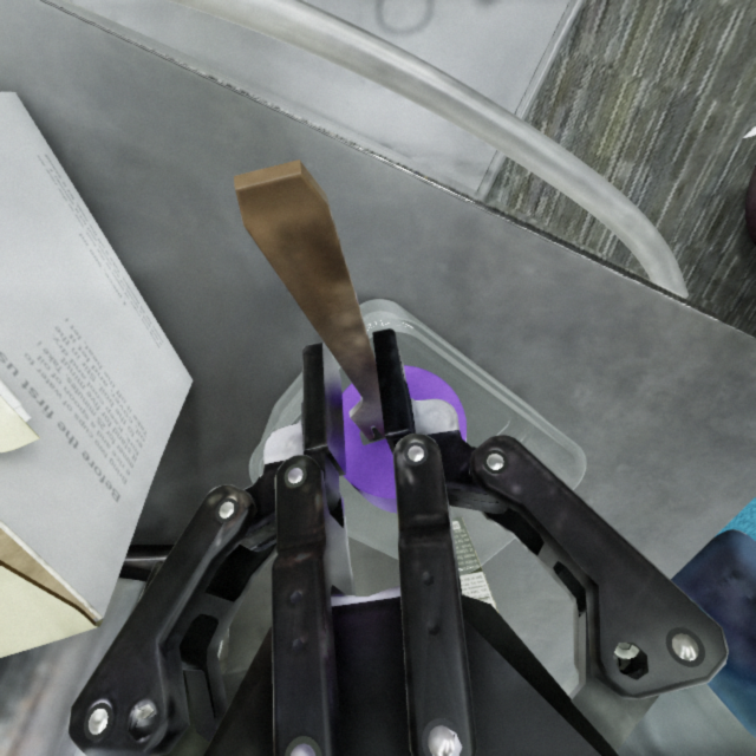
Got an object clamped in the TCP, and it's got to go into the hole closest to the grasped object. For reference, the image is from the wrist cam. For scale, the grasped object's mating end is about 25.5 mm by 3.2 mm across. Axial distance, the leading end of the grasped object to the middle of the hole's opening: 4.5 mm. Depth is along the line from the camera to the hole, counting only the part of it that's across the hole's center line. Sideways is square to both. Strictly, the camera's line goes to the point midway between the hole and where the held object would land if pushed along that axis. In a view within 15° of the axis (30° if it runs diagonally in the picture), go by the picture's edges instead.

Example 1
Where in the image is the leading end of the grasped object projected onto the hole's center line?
(394, 424)
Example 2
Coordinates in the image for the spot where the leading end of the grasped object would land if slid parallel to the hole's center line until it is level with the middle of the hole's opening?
(394, 435)
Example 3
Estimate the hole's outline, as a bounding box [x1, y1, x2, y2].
[365, 412, 425, 442]
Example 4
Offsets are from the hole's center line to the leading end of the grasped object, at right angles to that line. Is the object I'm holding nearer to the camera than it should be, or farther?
It's nearer than it should be.
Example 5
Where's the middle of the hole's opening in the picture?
(395, 427)
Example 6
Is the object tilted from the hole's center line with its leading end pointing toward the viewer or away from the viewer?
Away
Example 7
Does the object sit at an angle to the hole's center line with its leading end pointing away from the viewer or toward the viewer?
Away
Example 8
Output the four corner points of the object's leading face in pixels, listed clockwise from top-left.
(367, 433), (417, 424), (418, 430), (368, 439)
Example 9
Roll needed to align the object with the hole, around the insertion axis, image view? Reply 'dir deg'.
ccw 7
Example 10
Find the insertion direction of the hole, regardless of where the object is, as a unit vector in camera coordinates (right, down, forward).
[0.17, 0.43, 0.89]
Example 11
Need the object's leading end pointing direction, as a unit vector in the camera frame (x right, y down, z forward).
[0.14, 0.33, 0.93]
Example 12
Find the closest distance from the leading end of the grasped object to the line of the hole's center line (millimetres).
4.1 mm
